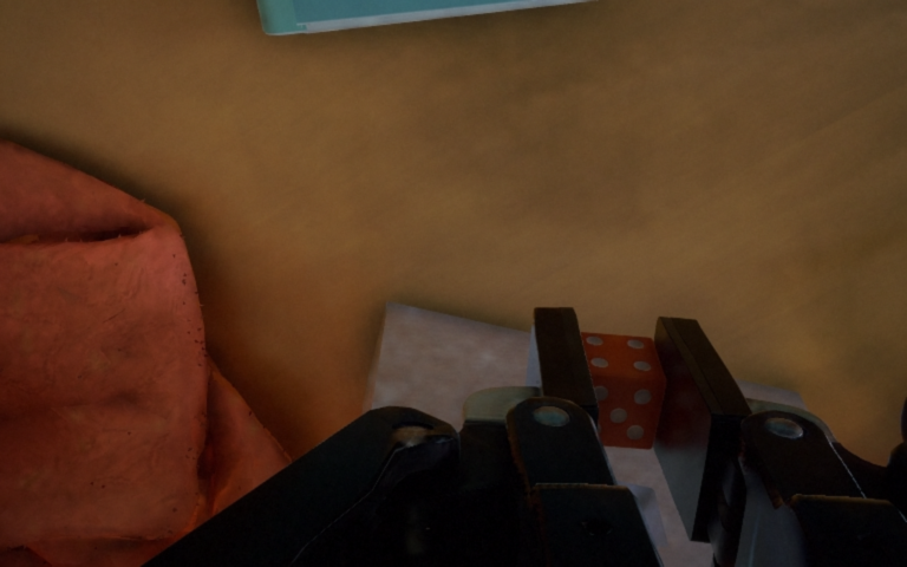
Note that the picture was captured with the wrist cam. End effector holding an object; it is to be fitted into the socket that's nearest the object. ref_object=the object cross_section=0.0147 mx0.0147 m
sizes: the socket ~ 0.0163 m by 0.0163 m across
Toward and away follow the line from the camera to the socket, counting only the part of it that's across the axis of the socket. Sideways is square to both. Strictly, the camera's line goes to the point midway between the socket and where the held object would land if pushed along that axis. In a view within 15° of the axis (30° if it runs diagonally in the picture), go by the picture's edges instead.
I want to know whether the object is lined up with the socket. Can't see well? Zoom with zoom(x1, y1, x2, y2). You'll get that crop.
zoom(430, 217, 780, 567)
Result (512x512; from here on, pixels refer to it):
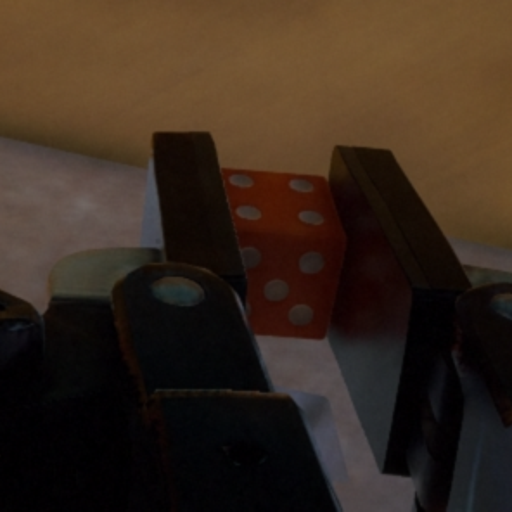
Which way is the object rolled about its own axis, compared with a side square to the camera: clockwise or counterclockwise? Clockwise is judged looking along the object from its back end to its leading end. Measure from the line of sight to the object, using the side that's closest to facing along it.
Counterclockwise
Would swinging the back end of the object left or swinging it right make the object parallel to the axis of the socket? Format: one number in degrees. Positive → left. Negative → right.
-9
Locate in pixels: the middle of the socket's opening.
[278, 426]
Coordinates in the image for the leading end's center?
[256, 302]
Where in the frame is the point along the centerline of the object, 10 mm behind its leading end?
[269, 233]
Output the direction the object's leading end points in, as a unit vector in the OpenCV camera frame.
[-0.08, 0.89, 0.45]
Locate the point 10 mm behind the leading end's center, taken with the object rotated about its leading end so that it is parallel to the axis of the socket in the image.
[283, 236]
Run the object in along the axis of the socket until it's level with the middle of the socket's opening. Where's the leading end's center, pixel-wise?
[215, 405]
